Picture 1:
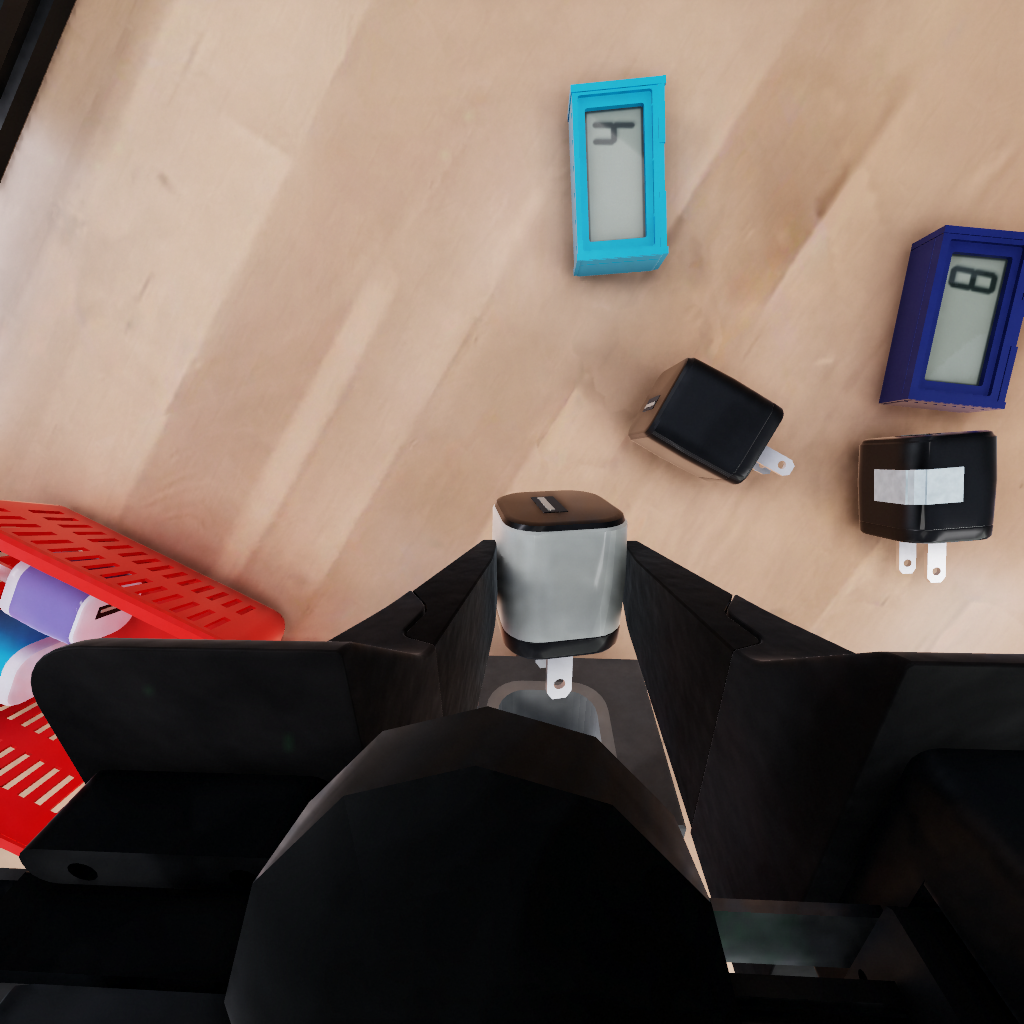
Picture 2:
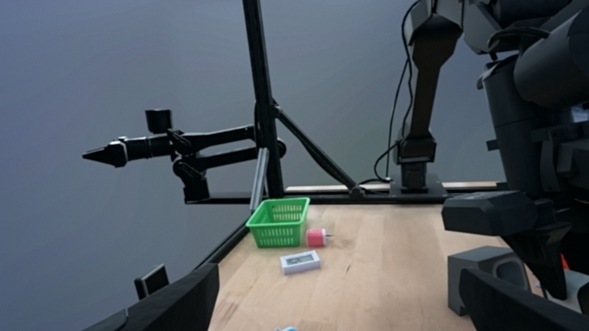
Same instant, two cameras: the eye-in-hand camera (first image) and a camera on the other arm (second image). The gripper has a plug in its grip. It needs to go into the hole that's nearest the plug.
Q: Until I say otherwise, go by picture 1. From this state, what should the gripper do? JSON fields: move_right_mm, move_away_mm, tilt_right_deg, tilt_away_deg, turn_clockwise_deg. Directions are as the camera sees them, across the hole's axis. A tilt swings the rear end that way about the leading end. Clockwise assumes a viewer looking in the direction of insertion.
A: {"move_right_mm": -0.4, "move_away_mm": 5.5, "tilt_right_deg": 1, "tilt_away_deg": -10, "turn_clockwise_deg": 0}
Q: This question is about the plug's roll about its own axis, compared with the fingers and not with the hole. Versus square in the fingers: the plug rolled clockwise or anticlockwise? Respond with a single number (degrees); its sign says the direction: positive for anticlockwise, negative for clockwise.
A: 13
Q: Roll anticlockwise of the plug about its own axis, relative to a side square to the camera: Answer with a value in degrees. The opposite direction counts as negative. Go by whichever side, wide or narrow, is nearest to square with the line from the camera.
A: 16
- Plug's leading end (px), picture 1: (551, 680)
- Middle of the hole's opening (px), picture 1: (547, 733)
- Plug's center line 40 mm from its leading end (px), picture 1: (555, 540)
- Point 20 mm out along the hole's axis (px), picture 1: (550, 686)
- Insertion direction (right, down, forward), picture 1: [0.00, 0.90, 0.45]
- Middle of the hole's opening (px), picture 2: (510, 277)
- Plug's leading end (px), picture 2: (534, 277)
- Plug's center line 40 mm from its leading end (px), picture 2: (580, 294)
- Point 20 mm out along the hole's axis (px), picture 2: (527, 281)
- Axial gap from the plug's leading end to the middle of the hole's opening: 28 mm
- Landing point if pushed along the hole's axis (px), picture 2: (508, 272)
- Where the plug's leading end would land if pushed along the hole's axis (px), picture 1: (548, 750)
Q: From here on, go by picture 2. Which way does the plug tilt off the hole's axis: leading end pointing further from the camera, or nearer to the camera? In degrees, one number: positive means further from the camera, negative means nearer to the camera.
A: -4
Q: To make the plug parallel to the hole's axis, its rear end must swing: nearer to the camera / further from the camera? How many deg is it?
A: Nearer, 4°
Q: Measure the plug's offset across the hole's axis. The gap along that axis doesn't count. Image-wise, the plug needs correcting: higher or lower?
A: Lower
